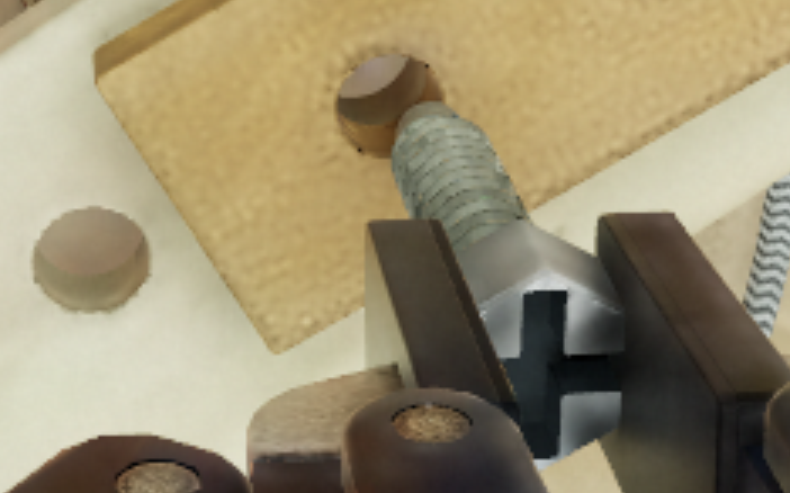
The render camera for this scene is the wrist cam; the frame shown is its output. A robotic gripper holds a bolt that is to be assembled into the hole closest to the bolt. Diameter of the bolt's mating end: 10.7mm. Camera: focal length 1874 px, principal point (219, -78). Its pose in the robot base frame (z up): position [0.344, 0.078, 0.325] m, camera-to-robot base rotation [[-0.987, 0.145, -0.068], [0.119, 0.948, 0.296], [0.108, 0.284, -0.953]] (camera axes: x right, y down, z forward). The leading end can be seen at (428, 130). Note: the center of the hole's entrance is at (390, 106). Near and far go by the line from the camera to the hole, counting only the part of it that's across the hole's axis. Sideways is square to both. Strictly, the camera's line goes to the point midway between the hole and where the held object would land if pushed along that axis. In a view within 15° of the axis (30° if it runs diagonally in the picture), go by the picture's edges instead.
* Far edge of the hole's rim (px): (413, 149)
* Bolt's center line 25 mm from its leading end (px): (475, 233)
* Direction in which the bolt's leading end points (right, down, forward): [-0.08, -0.30, 0.95]
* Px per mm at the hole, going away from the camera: 8.1
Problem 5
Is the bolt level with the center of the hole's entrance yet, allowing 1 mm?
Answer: No
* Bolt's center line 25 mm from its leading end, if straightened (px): (482, 229)
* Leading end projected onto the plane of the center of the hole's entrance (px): (417, 111)
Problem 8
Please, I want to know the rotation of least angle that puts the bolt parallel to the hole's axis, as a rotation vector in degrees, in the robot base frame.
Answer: [1, -2, 0]
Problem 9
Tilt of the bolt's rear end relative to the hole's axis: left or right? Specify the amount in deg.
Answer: 2° left
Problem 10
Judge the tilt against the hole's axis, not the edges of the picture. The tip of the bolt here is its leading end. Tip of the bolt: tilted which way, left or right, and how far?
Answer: 2° to the right
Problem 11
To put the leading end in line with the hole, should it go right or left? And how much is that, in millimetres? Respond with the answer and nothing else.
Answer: 2.5 mm left
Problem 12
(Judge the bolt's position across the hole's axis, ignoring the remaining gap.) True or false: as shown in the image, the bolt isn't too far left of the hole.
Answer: True
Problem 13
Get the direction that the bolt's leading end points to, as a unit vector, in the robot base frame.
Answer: [-0.03, -0.02, -1.00]
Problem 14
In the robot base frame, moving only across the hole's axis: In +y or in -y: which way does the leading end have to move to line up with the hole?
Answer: -y
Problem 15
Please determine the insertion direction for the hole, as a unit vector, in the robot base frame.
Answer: [0.00, 0.00, -1.00]
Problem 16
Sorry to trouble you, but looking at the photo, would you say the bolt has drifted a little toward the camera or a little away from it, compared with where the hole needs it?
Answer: away
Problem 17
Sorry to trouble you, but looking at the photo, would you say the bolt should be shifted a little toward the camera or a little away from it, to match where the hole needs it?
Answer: toward
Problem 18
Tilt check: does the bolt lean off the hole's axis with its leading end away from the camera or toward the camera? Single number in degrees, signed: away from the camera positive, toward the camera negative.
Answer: 0
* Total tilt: 2°
